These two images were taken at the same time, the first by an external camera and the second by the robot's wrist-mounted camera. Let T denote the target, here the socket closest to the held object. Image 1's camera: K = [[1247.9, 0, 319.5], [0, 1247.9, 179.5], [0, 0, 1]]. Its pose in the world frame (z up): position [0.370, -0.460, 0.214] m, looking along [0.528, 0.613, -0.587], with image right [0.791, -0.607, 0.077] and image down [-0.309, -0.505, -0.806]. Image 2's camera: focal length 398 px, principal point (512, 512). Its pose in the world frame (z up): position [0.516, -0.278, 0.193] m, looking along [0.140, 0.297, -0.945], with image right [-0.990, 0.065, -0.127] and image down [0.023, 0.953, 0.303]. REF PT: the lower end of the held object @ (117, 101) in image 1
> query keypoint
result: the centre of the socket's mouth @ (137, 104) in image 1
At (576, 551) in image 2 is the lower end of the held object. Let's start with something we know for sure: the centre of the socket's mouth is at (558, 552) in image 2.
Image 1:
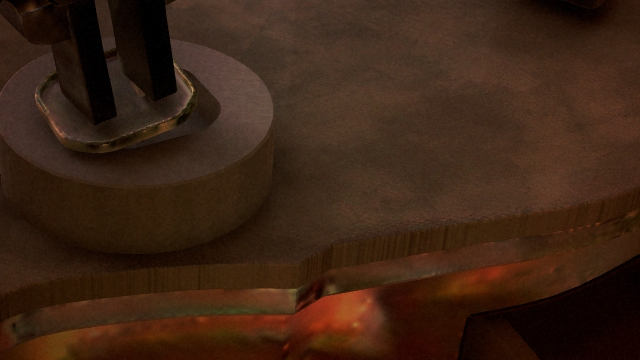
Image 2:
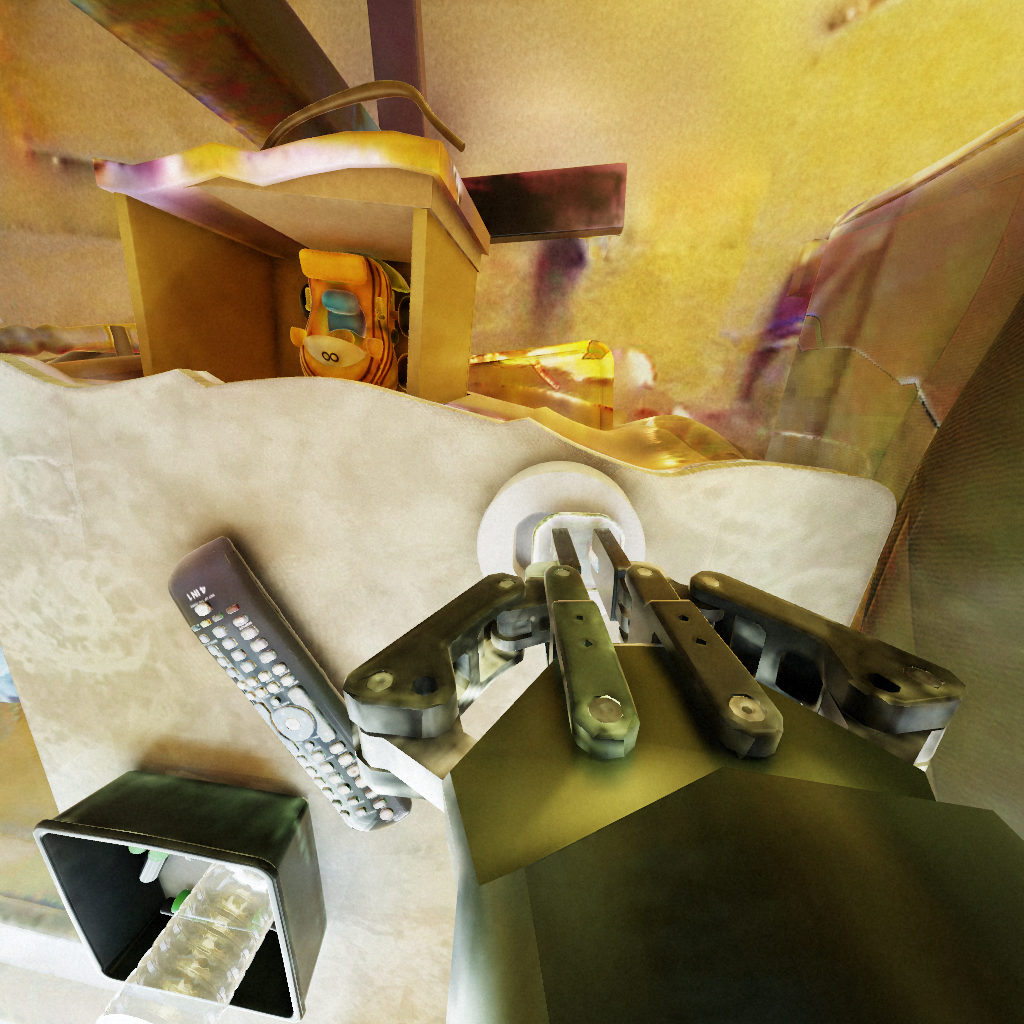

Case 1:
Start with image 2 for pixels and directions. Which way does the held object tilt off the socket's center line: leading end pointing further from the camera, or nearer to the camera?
further
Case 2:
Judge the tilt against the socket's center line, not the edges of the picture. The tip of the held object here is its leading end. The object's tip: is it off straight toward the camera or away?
Away, by 4.9°.
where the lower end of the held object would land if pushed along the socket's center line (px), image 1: (117, 117)
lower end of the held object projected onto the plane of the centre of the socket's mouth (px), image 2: (576, 547)
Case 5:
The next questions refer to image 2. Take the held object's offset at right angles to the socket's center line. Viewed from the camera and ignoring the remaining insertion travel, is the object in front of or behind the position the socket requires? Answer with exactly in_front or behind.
in_front
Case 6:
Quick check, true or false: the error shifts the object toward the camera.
True
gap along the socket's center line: 5.0 mm
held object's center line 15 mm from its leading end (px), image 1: (111, 58)
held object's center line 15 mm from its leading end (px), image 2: (582, 563)
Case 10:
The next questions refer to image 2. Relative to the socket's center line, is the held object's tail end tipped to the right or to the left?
right
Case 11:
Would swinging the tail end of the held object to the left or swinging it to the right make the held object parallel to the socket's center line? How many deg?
left, 7.9°
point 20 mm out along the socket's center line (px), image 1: (137, 42)
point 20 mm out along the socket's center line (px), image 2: (558, 572)
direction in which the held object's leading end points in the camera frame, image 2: [-0.01, -0.22, 0.98]
